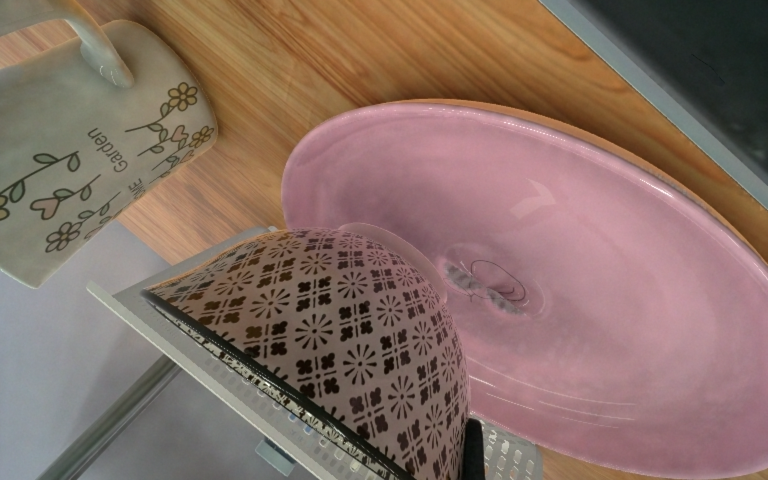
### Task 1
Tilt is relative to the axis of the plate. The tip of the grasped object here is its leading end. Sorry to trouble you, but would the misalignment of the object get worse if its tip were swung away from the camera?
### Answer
No
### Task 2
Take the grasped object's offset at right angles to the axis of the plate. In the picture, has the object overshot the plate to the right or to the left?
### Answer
It has overshot to the left.
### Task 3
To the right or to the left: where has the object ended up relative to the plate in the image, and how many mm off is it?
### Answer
To the left, 39 mm
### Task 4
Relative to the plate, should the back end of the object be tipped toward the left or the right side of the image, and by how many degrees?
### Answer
Toward the left side, 2 degrees
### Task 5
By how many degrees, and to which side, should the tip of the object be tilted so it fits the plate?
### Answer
2° to the right
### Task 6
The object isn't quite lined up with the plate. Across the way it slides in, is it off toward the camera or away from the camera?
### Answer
toward
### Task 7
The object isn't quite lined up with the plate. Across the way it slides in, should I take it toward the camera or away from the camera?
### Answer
away
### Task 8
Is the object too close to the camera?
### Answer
Yes.
